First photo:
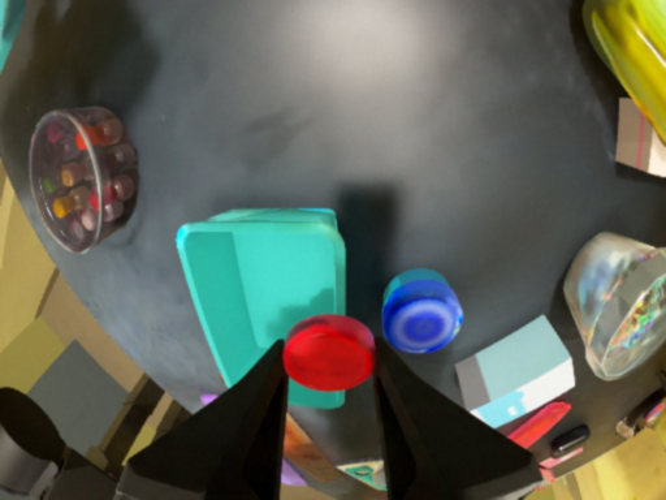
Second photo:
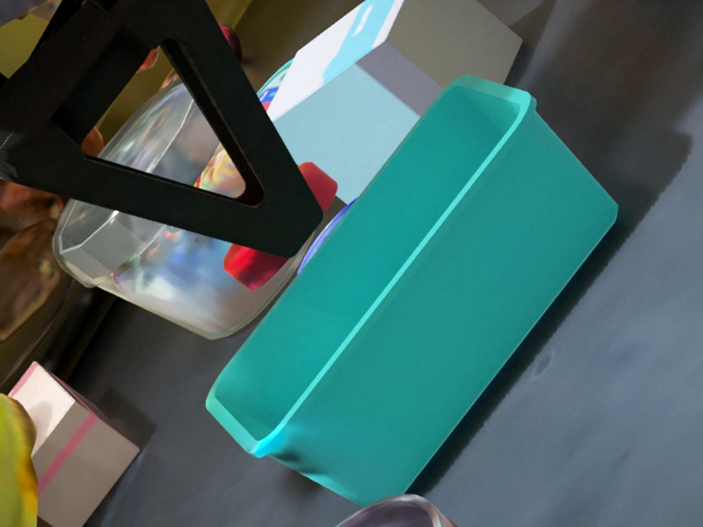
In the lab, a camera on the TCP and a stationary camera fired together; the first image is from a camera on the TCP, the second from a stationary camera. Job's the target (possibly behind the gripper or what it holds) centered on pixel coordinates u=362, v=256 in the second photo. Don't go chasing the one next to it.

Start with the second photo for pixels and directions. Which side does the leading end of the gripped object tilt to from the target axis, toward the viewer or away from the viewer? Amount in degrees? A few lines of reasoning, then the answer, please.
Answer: If it were straight, the gripped object would be seen about 74° from end-on
It's seen about 82° from end-on
Its back end leans 82 - 74 = 8° away from the viewer, so its leading end points toward the viewer
So: 8° toward

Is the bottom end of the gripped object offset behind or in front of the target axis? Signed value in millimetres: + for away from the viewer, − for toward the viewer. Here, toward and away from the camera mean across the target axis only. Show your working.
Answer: The second photo: leading end at (294, 237), target at (362, 256)
The first photo: leading end at (329, 347), target at (268, 337)
Let g be the gap along the axis, d the offset away from the second photo's camera, and s the offset downward in the second photo
s ≈ 6.8 mm
In the second photo it looks 16.5 mm out along the axis: 0.96 g + 0.29 d = 16.5
In the first photo it looks 23.5 mm across the axis (right is positive): 0.92 d - 0.39 s = 23.5
Solving: g = 8.6 mm, d = 28.4 mm
So: 28.4
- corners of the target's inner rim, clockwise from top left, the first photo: (180, 231), (334, 232), (338, 406), (234, 392)
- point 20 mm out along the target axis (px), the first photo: (254, 370)
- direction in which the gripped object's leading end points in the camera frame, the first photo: [-0.02, -0.46, 0.89]
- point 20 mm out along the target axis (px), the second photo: (300, 207)
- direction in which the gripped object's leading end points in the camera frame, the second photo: [0.76, 0.62, 0.17]
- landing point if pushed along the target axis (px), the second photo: (319, 257)
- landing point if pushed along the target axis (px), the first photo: (331, 332)
